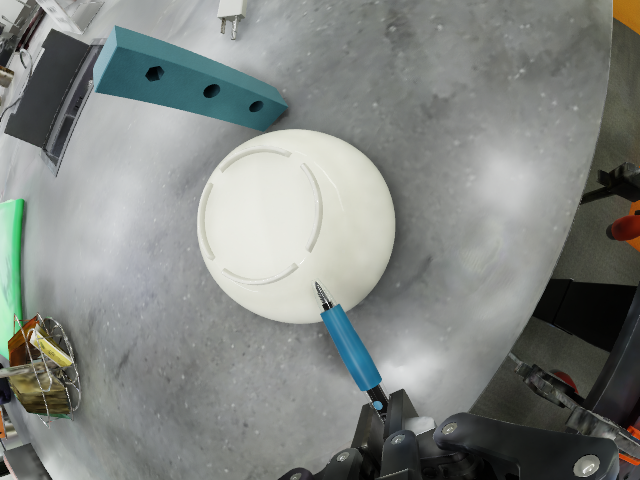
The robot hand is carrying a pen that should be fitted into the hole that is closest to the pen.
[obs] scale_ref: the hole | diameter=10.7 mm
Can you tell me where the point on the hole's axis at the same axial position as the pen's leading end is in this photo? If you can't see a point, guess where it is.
(310, 281)
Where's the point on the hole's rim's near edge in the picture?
(209, 85)
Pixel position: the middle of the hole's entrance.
(211, 91)
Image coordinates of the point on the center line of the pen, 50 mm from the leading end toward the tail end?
(366, 376)
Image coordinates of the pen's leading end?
(314, 279)
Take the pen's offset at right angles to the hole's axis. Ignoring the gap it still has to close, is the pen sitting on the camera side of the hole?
No
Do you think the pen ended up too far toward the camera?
No
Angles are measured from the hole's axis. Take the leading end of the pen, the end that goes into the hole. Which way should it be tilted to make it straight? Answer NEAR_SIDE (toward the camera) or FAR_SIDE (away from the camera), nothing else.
FAR_SIDE
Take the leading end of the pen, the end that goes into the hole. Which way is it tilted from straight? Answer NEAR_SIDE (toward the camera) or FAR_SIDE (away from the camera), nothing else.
NEAR_SIDE
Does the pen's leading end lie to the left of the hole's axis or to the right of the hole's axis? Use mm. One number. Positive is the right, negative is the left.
1.9
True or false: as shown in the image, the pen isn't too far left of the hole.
True
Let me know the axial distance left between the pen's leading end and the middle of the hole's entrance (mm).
123.7 mm
